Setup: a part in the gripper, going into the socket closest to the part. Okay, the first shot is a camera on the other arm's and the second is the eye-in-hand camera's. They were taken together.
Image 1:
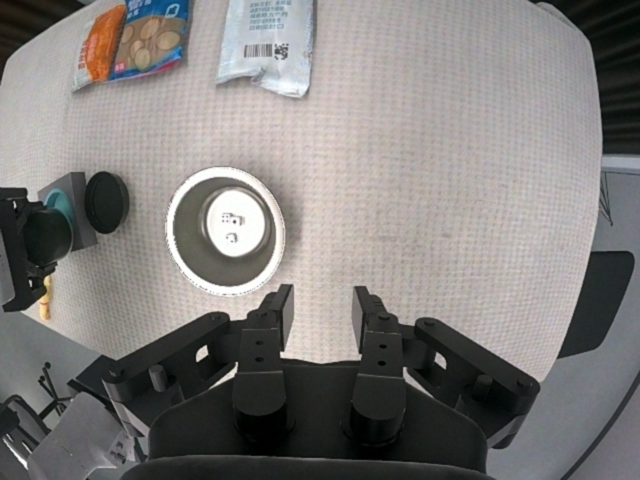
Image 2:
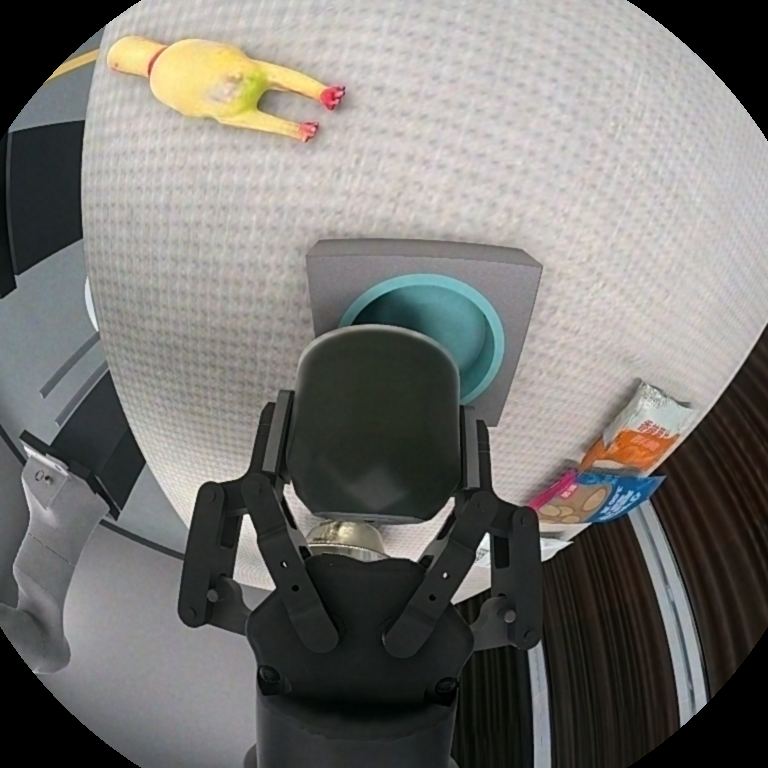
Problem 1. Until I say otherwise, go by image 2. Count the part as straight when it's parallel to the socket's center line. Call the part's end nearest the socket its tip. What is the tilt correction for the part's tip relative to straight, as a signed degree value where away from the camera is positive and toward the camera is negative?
+20°

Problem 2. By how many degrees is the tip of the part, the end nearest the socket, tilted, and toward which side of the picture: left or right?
2° to the right

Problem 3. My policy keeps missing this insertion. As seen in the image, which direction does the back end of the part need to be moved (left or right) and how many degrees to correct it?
Right, 2 degrees

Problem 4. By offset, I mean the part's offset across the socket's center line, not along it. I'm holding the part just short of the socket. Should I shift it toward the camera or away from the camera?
I should shift it toward the camera.

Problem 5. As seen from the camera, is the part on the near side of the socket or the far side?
far

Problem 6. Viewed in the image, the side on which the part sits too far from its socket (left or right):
Left
